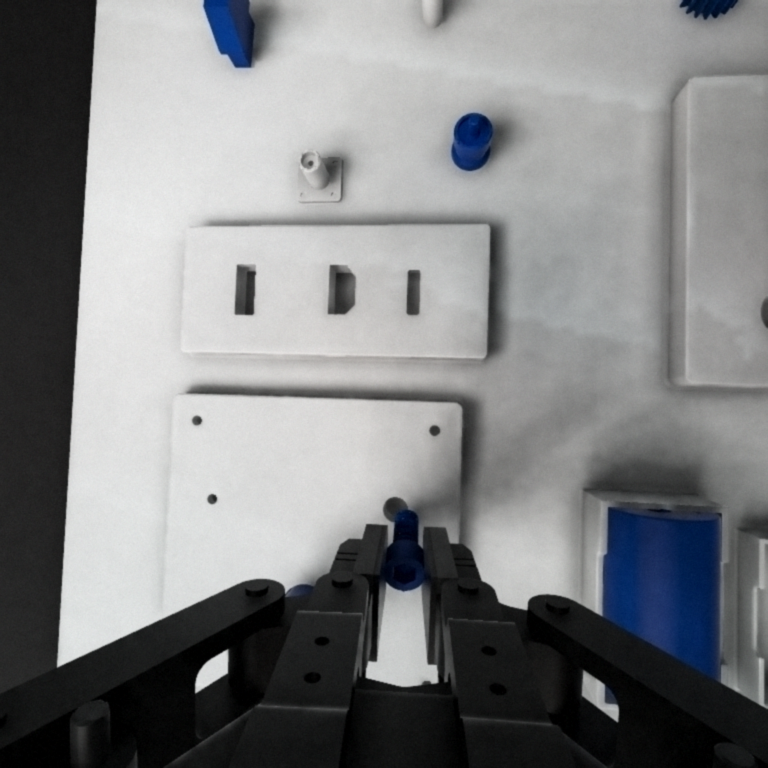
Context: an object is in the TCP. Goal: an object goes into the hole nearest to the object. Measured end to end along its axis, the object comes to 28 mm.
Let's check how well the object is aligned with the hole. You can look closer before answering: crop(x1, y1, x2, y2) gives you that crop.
crop(360, 470, 490, 600)
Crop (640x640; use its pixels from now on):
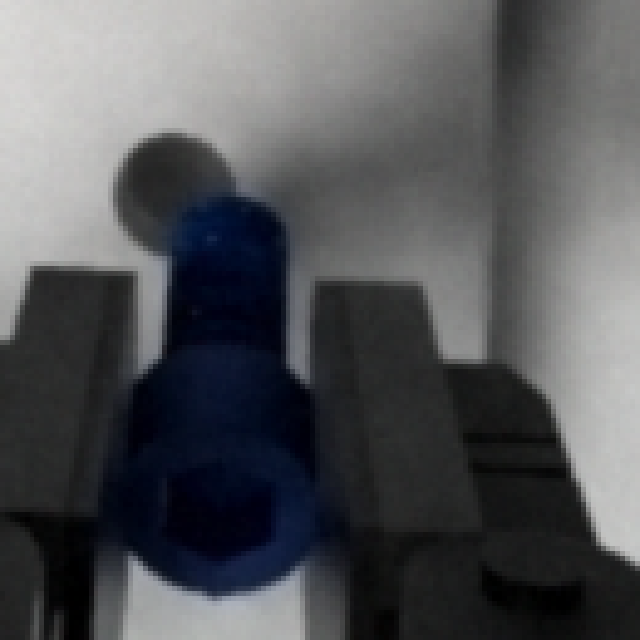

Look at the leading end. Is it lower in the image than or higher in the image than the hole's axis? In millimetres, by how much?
lower, 1.9 mm

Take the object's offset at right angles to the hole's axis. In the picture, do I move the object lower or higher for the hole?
Move it higher in the picture.

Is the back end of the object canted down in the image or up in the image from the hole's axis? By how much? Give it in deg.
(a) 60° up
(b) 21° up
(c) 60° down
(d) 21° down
d

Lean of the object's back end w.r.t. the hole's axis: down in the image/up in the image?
down

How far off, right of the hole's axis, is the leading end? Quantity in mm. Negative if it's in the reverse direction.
4.4

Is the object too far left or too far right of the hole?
right

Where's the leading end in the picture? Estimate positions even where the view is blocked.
[229, 240]

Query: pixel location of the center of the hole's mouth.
[175, 195]

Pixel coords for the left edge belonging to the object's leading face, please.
[171, 240]

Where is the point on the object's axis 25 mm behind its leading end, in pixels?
[219, 477]

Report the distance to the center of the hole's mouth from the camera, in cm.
18.3 cm

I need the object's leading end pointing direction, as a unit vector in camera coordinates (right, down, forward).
[0.07, -0.32, 0.94]

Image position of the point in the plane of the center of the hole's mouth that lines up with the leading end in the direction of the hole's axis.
[234, 223]
